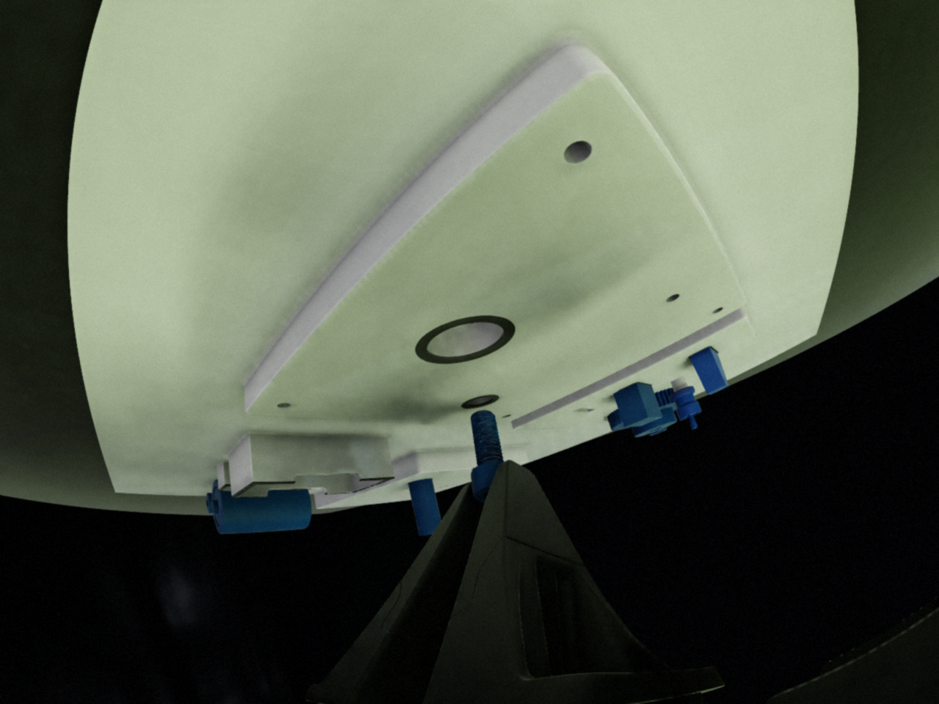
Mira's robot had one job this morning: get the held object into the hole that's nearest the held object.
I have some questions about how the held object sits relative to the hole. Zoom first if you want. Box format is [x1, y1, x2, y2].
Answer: [420, 370, 560, 510]
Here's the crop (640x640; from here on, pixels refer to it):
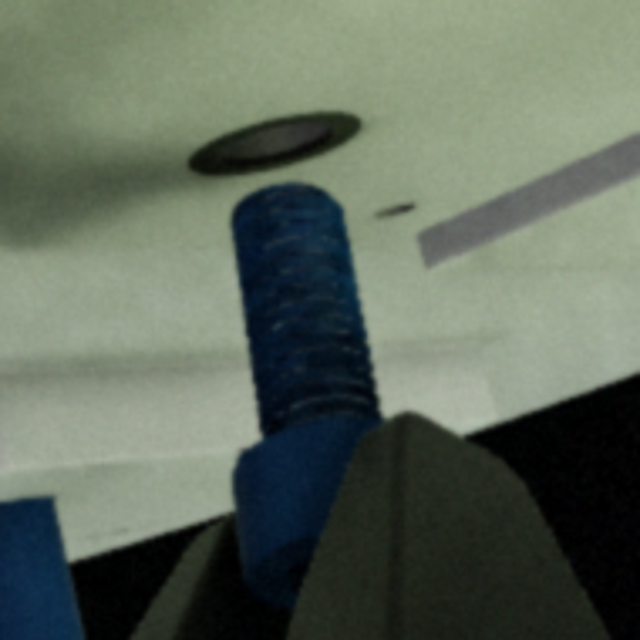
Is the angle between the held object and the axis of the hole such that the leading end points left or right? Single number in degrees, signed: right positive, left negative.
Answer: 4
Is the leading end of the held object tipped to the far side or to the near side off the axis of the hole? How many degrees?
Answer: 22 deg to the far side
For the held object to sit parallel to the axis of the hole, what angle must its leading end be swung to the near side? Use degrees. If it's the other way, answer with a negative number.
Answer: 22
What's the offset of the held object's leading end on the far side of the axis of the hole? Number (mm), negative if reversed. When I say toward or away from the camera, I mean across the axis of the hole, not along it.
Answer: 0
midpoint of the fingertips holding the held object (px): (356, 482)
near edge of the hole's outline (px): (271, 128)
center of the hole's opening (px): (275, 145)
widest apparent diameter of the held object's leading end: 114 px
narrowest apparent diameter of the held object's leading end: 66 px
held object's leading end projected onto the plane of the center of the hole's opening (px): (269, 147)
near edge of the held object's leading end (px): (279, 182)
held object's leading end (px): (286, 215)
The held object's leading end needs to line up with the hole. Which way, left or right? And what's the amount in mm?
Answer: 0 mm
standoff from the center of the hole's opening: 5 mm
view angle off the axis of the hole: 74 deg
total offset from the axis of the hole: 1 mm
